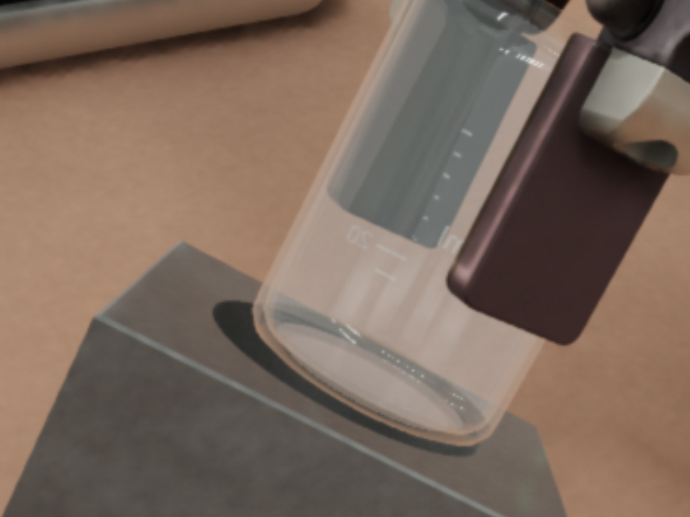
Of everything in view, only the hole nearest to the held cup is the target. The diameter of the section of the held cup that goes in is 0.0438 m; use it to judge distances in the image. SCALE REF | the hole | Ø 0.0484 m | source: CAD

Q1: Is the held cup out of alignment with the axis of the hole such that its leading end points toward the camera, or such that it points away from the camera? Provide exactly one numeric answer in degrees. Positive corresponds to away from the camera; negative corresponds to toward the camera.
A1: -0.8
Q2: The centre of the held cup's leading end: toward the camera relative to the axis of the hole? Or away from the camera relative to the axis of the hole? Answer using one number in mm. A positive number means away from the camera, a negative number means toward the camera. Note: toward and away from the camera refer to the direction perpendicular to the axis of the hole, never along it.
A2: -1.4
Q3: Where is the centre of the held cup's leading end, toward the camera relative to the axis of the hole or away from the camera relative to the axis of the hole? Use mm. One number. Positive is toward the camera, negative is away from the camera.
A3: +1.4
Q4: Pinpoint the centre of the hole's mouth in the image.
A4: (350, 376)
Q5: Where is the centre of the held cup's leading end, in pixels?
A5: (366, 385)
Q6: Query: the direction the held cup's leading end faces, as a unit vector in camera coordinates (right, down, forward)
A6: [-0.50, 0.83, 0.25]
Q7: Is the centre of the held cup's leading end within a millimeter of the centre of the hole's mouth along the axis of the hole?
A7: yes
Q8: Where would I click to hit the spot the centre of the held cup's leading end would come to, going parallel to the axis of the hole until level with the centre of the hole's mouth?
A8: (365, 386)
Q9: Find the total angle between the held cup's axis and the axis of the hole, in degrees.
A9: 0.9
